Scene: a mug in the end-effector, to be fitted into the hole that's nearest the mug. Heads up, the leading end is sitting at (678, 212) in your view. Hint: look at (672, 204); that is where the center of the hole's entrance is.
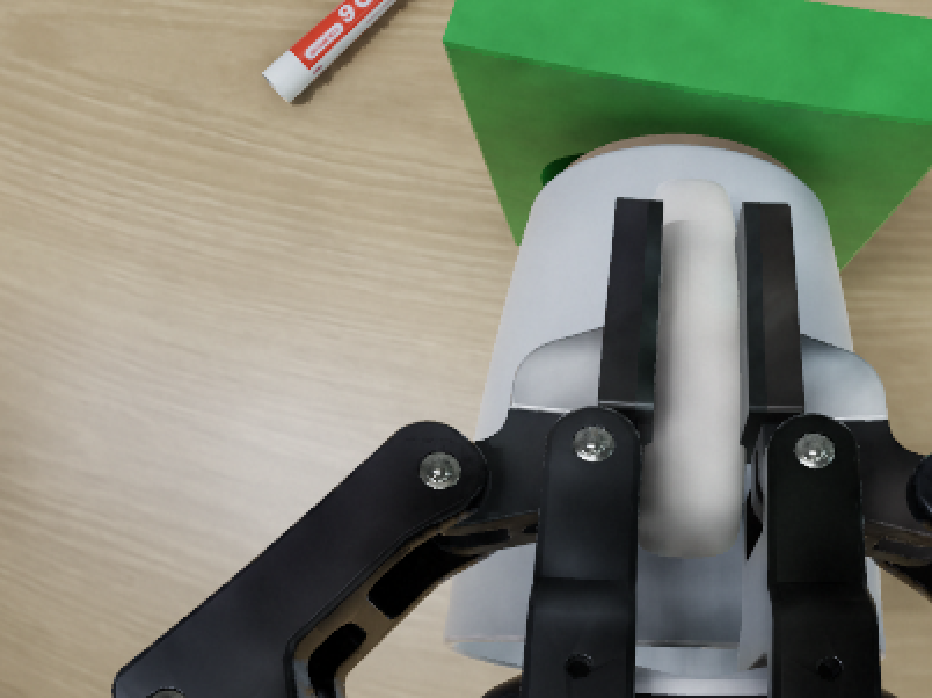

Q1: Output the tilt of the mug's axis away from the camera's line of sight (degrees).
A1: 56°
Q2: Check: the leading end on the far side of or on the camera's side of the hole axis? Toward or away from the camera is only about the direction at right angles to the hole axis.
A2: Camera's side
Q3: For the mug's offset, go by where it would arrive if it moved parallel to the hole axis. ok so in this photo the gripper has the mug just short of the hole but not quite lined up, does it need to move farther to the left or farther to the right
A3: farther to the left
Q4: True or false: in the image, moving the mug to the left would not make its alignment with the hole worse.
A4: True
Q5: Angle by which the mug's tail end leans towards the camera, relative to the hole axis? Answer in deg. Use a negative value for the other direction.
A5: 17
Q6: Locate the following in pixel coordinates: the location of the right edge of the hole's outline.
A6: (805, 223)
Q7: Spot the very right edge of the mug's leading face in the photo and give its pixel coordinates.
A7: (805, 218)
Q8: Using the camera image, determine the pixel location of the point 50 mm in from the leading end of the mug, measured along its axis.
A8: (674, 375)
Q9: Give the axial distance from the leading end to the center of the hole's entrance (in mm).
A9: 12.2 mm
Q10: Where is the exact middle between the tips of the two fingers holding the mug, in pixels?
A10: (698, 235)
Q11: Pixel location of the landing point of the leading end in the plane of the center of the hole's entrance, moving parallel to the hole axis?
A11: (685, 171)
